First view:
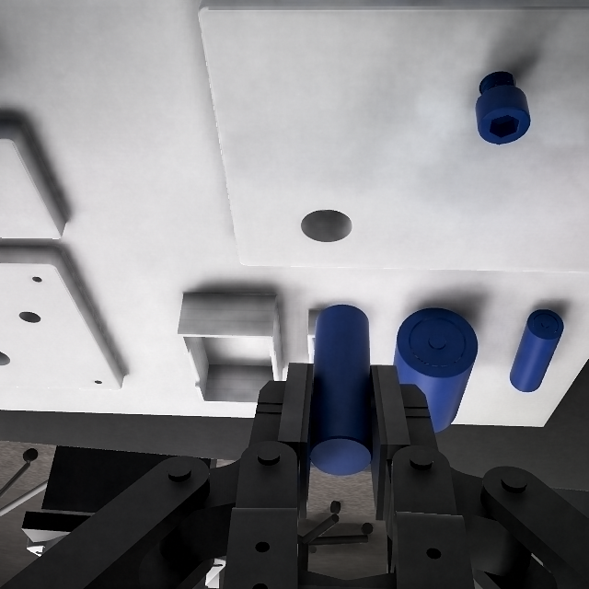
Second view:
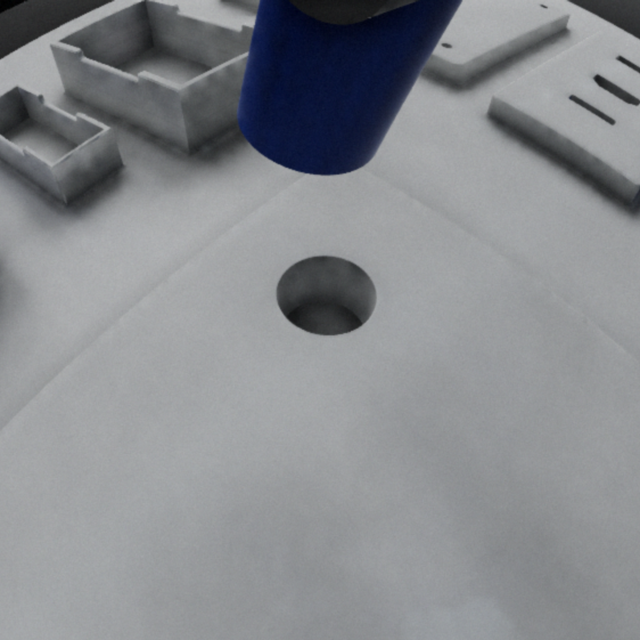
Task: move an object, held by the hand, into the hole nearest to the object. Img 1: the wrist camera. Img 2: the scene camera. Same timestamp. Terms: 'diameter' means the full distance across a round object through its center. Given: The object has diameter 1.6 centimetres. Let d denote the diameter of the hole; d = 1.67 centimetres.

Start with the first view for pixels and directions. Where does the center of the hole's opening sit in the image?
[326, 226]

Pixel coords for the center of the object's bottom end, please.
[342, 323]

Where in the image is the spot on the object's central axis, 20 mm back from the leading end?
[341, 372]

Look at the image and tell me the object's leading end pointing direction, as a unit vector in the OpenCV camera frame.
[0.06, -0.65, 0.76]

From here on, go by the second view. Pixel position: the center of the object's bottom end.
[309, 123]

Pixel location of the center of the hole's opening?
[326, 293]

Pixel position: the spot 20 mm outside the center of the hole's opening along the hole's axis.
[334, 207]

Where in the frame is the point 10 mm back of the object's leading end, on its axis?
[333, 57]

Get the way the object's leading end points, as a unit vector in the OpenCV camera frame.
[-0.22, 0.19, 0.96]

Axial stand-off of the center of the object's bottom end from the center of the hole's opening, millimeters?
36.9 mm

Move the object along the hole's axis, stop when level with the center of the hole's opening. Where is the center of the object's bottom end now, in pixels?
[303, 311]

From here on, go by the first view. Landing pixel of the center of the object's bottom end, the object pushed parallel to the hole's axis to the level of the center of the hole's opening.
[343, 227]

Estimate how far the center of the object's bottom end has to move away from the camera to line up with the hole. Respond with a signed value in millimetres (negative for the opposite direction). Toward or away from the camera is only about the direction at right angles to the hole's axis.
-0.4

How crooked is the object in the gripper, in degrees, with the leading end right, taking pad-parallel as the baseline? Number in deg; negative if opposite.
1

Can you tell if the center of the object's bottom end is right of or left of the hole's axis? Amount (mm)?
right, 5.5 mm

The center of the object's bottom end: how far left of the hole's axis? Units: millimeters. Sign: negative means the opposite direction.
-5.5

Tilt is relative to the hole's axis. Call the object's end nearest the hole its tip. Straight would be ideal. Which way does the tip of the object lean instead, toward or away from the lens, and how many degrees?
Away from the lens, 16°

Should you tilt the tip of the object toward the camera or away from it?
toward

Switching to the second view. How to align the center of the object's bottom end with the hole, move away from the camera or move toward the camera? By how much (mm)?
away, 4.1 mm

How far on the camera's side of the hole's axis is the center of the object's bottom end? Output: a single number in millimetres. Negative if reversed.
4.1
